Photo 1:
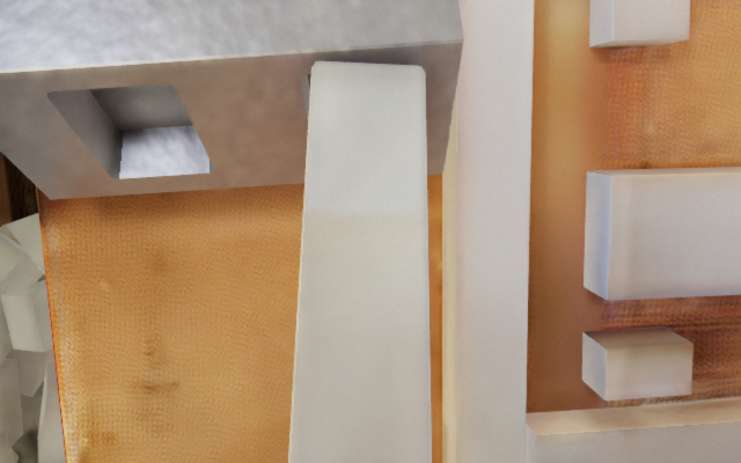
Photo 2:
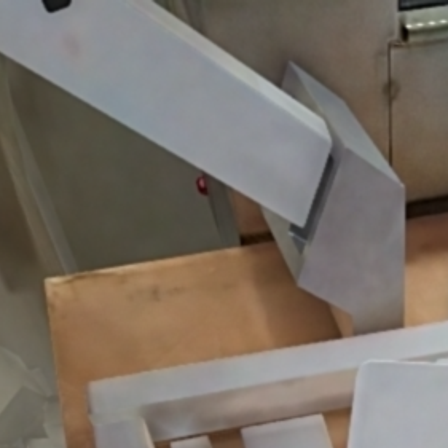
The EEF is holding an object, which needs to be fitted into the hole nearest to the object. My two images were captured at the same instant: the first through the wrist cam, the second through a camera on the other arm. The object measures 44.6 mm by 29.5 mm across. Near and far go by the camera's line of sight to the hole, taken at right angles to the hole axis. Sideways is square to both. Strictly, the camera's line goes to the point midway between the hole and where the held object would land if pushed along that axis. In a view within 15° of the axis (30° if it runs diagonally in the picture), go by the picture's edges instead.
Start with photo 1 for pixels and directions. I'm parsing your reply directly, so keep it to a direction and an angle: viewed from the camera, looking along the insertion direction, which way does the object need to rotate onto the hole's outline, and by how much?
counterclockwise 5°
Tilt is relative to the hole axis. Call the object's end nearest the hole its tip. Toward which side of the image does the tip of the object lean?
Right
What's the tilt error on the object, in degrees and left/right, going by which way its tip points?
4° right
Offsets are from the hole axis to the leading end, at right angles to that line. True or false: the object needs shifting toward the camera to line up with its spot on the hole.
False
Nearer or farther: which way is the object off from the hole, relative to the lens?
Nearer
